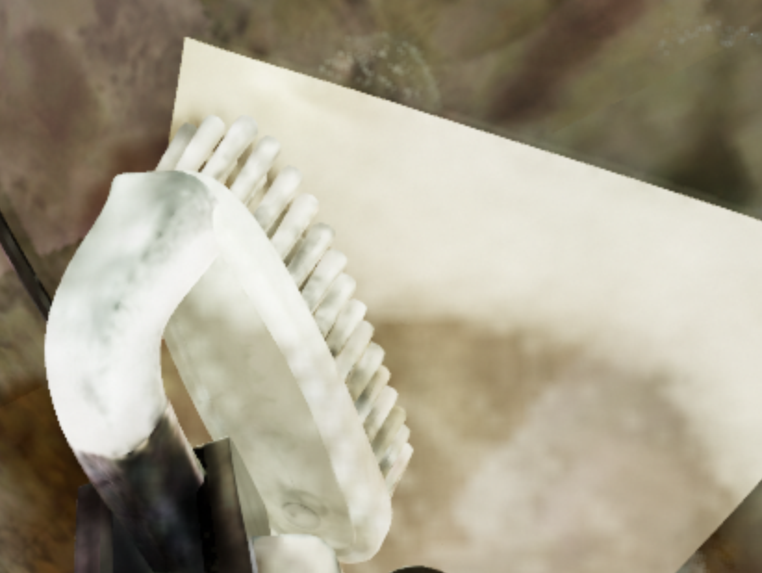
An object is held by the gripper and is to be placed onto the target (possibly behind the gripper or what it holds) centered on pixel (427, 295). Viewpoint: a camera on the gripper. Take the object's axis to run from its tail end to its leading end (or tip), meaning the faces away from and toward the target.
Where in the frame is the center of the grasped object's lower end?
(302, 320)
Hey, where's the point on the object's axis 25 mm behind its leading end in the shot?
(249, 397)
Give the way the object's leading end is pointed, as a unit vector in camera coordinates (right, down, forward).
[0.51, -0.70, 0.50]
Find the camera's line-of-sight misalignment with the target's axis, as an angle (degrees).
28
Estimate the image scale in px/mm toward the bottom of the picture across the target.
3.7
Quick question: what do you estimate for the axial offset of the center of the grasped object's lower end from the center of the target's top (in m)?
0.0251
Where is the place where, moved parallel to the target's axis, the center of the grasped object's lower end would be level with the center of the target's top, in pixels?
(338, 275)
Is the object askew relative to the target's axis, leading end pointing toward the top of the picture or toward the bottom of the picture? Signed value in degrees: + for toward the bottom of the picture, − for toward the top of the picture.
-17
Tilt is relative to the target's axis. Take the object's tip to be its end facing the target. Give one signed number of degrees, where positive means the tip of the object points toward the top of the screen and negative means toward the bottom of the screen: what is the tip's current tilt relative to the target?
17
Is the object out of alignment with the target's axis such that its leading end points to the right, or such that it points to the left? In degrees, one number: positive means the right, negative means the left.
5
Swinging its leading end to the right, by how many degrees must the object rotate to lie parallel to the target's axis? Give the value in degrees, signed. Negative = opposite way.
-5
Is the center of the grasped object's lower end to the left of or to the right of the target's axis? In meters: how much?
0.0226 m left
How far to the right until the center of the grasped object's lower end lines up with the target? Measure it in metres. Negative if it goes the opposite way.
0.0226
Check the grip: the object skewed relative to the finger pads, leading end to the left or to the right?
right
